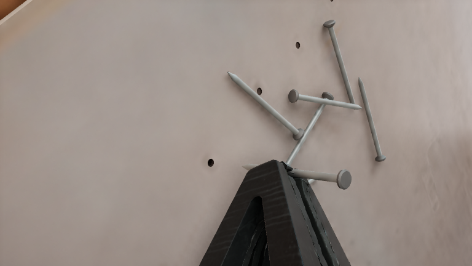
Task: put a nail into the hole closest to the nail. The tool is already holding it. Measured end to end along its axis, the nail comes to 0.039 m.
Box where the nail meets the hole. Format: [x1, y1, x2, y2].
[170, 106, 330, 266]
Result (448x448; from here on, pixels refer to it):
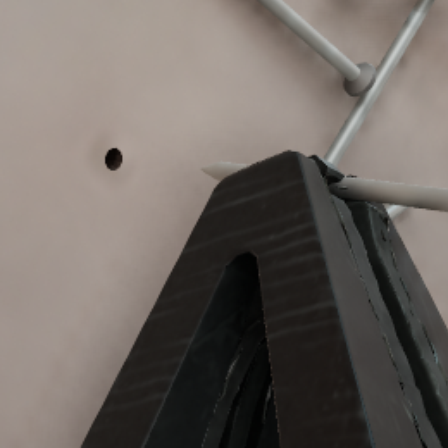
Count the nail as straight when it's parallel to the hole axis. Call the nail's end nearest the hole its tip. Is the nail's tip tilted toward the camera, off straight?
No.
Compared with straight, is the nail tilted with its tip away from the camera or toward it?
It's tilted with its tip away from the camera.
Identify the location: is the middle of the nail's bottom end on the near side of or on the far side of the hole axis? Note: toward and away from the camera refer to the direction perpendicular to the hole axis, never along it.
far side
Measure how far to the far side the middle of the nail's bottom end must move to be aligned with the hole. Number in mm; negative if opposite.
-6.4
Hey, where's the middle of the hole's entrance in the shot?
(113, 159)
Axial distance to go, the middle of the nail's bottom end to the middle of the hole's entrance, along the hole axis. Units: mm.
7.1 mm
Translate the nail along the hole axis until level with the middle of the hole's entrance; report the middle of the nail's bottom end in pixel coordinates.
(158, 163)
